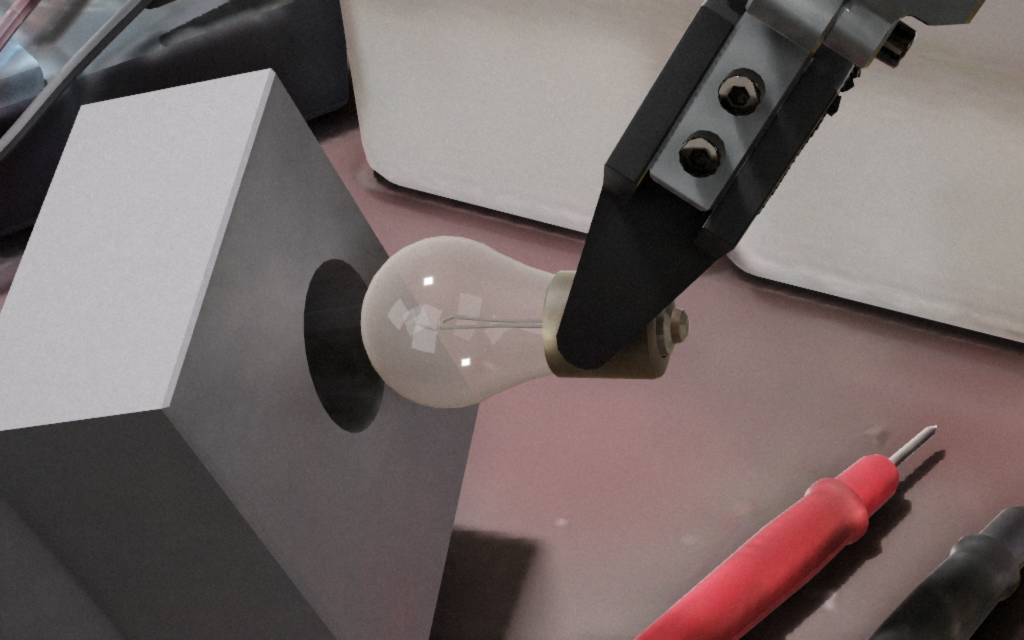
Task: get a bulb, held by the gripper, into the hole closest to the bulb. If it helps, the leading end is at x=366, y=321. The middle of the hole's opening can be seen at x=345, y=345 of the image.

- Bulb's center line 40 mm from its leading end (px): x=629, y=325
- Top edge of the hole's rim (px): x=333, y=258
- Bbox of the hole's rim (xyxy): [303, 259, 385, 432]
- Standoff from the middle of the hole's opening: 3.1 mm
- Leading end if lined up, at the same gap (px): x=364, y=342
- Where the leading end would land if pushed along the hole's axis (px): x=347, y=323
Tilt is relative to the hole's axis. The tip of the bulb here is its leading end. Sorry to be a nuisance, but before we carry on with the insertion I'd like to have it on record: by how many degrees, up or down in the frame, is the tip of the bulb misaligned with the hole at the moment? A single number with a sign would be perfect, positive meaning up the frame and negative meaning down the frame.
+9°
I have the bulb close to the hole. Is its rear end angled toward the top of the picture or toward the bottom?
Bottom
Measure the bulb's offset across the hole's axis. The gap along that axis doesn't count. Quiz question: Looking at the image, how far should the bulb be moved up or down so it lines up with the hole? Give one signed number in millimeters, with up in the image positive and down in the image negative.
-3.1 mm
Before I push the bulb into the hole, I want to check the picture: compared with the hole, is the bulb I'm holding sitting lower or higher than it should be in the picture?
higher
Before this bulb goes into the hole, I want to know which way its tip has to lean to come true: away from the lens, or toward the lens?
Away from the lens
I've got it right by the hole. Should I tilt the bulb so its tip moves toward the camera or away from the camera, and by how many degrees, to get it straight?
Tip away from the camera, 4°
